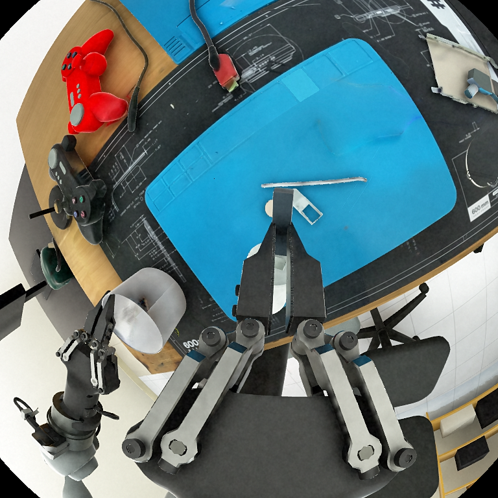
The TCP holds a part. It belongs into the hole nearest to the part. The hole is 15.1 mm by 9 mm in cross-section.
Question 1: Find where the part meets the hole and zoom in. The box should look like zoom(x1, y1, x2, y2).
zoom(220, 200, 320, 300)
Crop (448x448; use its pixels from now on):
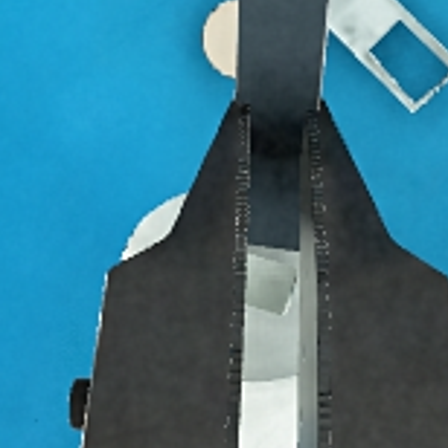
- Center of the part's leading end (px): [267, 237]
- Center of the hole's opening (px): [243, 277]
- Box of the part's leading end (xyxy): [229, 219, 306, 254]
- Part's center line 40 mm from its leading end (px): [281, 23]
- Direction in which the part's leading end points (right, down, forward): [0.06, 0.61, 0.79]
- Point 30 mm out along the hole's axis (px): [280, 134]
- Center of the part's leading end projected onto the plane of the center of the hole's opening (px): [260, 262]
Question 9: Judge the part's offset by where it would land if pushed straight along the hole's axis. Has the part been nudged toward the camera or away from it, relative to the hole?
Away from it
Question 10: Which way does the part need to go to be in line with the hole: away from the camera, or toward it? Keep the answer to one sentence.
It needs to go toward the camera.
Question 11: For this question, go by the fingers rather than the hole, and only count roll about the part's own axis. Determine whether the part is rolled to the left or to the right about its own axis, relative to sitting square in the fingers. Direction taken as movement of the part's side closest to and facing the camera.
Left
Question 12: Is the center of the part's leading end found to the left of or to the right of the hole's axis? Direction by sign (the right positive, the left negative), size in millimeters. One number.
+1.9
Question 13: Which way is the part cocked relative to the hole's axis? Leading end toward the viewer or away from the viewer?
Away
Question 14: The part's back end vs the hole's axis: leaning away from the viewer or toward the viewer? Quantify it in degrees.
Toward, 3.0°
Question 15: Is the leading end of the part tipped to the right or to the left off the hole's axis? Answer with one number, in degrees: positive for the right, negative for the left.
+6.8
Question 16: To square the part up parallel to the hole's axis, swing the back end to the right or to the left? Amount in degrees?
Right, 6.8°
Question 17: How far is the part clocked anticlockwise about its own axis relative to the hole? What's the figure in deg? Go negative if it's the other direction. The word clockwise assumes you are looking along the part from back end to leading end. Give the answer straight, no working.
+4.2
